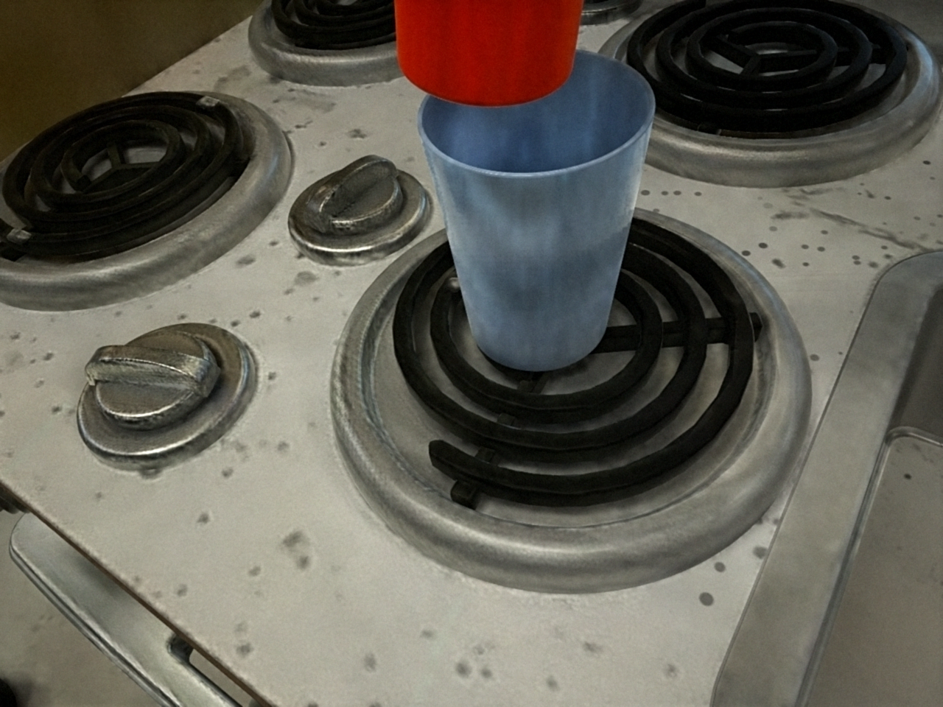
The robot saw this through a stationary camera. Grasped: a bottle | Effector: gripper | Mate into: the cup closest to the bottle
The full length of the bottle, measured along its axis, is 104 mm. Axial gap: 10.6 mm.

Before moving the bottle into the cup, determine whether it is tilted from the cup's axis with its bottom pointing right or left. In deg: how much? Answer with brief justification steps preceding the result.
Bottom at (485, 65)
10 mm back along its center line: (487, 11)
If it were straight, that would be at (479, 11)
The difference has a component of 8.6 px right
At about 5.57 px/mm, that's 8.6 / 5.57 = 1.5 mm
Its upper end leans asin(1.5 / 10) = 9° that way, so its bottom points left
So: 9° left

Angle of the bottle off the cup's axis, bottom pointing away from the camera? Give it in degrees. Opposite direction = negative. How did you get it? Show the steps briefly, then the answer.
If it were straight, the bottle would be seen about 63° from end-on
It's seen about 63° from end-on
Its upper end leans 63 - 63 = 0°
So: 0

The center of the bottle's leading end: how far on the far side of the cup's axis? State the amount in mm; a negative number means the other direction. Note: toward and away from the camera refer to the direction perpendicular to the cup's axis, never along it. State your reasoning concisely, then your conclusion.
Bottom at (485, 65), cup at (534, 105)
Gap along the axis ≈ 10.6 mm
Pushed straight in, it lands at (490, 115)
Its miss has a component of 4.7 px toward the camera
Scale that way ≈ 2.64 px/mm
Offset = 4.7 / 2.64 = 1.8 mm
So: -1.8
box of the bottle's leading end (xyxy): [398, 26, 571, 111]
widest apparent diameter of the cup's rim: 227 px
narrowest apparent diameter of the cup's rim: 121 px
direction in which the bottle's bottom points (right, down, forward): [-0.04, 0.64, 0.76]
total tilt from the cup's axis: 9°
